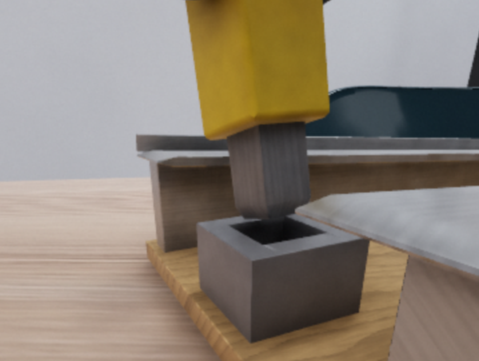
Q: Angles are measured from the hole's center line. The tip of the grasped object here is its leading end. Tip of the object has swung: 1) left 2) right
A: 2

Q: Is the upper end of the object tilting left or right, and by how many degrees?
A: Left, 8 degrees

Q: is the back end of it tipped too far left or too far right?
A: left

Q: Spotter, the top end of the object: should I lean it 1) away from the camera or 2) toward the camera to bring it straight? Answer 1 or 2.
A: 2
